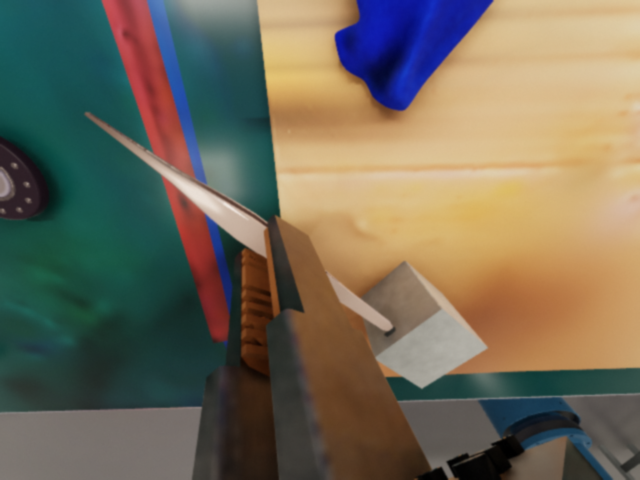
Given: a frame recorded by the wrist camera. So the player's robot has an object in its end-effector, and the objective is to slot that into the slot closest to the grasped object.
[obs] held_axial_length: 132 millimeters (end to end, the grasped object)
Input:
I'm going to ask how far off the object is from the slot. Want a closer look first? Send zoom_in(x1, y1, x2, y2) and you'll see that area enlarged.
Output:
zoom_in(320, 260, 420, 360)
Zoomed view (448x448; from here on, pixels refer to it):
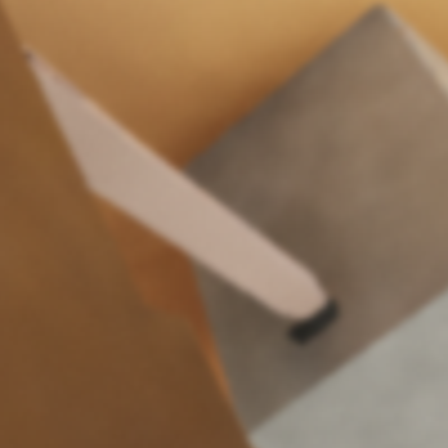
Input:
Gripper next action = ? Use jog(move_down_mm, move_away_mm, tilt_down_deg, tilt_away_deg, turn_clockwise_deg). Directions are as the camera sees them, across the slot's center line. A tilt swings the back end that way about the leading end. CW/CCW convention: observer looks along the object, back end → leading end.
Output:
jog(1.6, -0.1, 0, 3, 0)
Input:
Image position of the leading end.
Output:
[311, 305]
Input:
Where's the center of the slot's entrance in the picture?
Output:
[313, 324]
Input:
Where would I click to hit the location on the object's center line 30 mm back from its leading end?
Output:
[123, 170]
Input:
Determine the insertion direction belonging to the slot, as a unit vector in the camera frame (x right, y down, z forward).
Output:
[0.75, 0.59, 0.31]
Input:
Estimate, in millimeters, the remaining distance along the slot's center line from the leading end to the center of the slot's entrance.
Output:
1.4 mm
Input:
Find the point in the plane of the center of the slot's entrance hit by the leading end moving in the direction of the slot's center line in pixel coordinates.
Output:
[320, 311]
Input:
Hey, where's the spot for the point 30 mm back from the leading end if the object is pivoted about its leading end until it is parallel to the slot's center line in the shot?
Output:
[115, 164]
